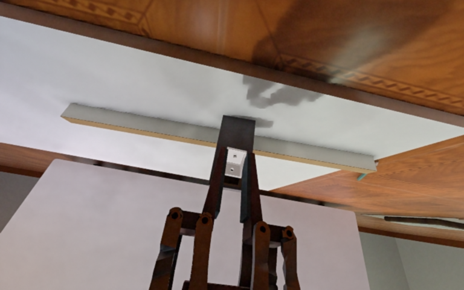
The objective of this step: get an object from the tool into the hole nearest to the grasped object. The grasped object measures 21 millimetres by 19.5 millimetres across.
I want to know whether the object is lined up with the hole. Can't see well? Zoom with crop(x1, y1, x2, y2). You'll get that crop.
crop(180, 120, 280, 220)
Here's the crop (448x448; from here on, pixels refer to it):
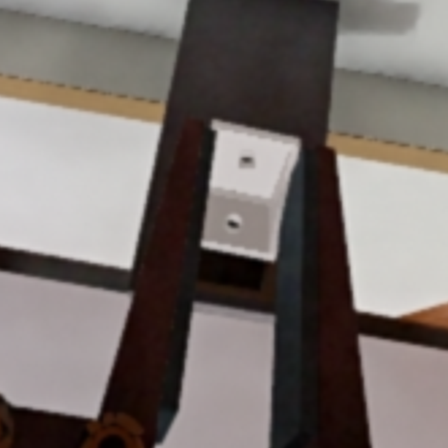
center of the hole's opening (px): [230, 247]
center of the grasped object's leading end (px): [232, 220]
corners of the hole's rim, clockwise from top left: [197, 205], [274, 218], [265, 291], [184, 278]
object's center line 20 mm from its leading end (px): [253, 164]
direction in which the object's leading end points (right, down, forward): [-0.23, 0.74, 0.64]
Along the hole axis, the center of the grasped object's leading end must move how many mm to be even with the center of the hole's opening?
Can't tell exactly from nearly end-on: roughly 20 to 40 mm. A side view would settle it.
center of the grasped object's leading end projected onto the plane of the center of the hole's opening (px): [224, 246]
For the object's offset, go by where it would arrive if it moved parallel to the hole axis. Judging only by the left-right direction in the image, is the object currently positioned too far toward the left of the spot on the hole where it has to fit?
Yes
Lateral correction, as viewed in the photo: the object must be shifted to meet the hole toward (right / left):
Right
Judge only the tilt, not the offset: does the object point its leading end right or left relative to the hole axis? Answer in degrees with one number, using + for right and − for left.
-9
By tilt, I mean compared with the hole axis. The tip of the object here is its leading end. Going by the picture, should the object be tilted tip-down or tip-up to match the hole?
tip-up
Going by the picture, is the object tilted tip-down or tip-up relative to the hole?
tip-down
